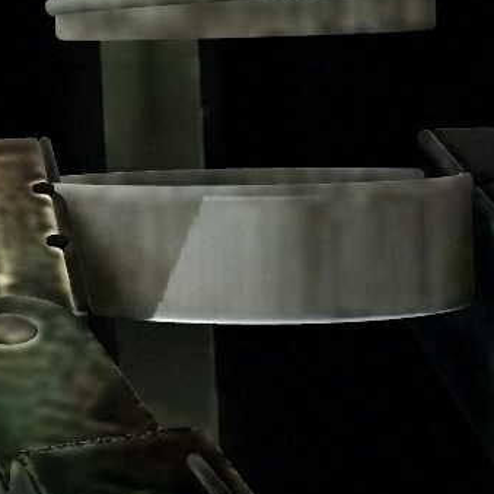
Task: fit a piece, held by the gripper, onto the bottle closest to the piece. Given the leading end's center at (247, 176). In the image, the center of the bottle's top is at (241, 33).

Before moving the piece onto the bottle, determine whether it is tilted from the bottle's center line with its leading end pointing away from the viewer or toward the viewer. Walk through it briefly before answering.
Leading end at (247, 176)
10 mm back along its center line: (251, 282)
If it were straight, that would be at (250, 281)
The difference has a component of 1.0 px toward the viewer
At about 1.73 px/mm, that's 1.0 / 1.73 = 0.6 mm
Its tail end leans asin(0.6 / 10) = 3° that way, so its leading end points away from the viewer
Final answer: Away
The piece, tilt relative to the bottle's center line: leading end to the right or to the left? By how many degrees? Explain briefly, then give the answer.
Leading end at (247, 176)
10 mm back along its center line: (251, 282)
If it were straight, that would be at (250, 281)
The difference has a component of 0.8 px to the right
At about 10.92 px/mm, that's 0.8 / 10.92 = 0.1 mm
Its tail end leans asin(0.1 / 10) = 1° that way, so its leading end points to the left
Final answer: Left, 1°
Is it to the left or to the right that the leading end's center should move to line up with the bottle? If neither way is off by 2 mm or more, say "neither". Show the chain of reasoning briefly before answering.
Leading end at (247, 176), bottle at (241, 33)
Gap along the axis ≈ 13.4 mm
Pushed straight on, it lands at (243, 33)
Its miss has a component of 1.4 px to the right
Scale that way ≈ 10.91 px/mm
Offset = 1.4 / 10.91 = 0.1 mm
Final answer: neither
